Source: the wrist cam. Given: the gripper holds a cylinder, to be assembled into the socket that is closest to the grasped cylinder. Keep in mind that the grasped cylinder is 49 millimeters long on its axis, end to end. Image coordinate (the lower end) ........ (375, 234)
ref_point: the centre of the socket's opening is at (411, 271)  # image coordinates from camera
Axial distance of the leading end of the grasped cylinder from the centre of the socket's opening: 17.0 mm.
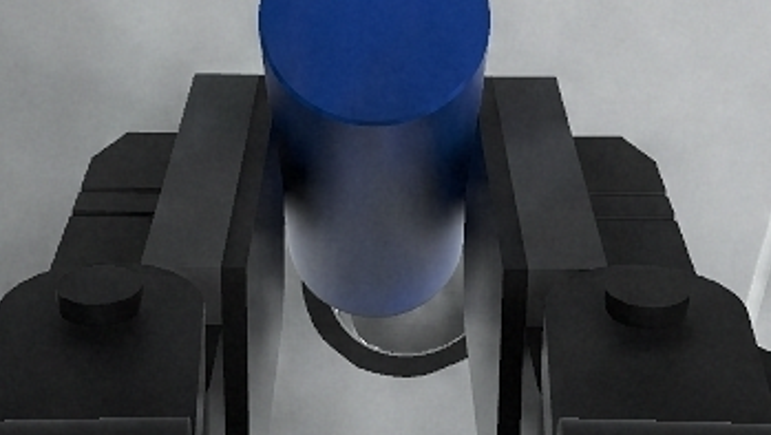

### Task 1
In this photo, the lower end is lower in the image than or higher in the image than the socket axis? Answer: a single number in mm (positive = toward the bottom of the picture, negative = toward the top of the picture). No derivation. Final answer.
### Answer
+2
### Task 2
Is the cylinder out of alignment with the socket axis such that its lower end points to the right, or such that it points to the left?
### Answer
left
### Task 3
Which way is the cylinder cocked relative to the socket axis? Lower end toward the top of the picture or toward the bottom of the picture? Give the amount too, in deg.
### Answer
up, 1 deg
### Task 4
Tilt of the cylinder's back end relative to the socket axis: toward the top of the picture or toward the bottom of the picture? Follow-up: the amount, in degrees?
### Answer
down, 1 deg
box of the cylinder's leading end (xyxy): [288, 152, 463, 319]
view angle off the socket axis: 22 deg
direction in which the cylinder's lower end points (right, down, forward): [-0.03, 0.38, 0.93]
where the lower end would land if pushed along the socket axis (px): (416, 289)
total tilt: 14 deg
